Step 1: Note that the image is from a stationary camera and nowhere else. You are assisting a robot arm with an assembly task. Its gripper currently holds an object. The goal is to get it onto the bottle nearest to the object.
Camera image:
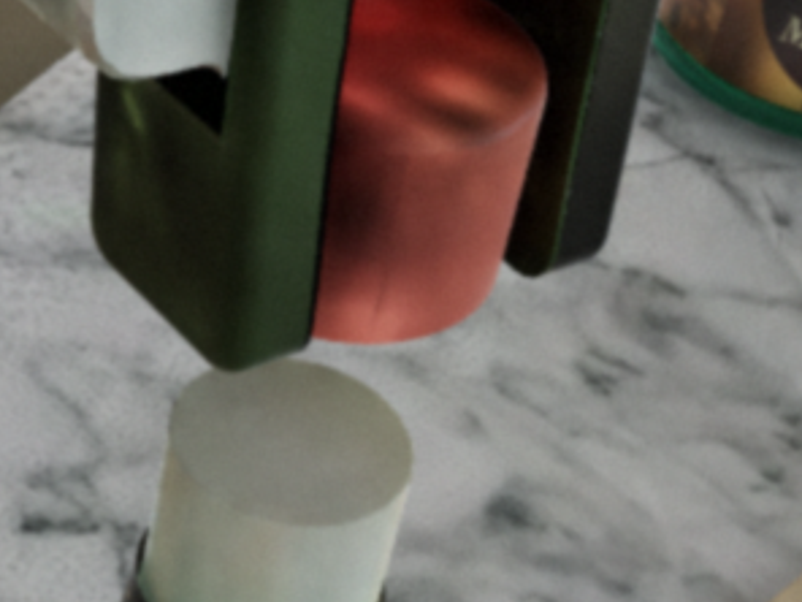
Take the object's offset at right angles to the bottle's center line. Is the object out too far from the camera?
Yes
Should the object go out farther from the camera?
No
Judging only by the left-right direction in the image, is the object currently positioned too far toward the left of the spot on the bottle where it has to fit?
No
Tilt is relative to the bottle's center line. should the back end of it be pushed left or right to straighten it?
right
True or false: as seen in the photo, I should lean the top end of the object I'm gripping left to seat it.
False
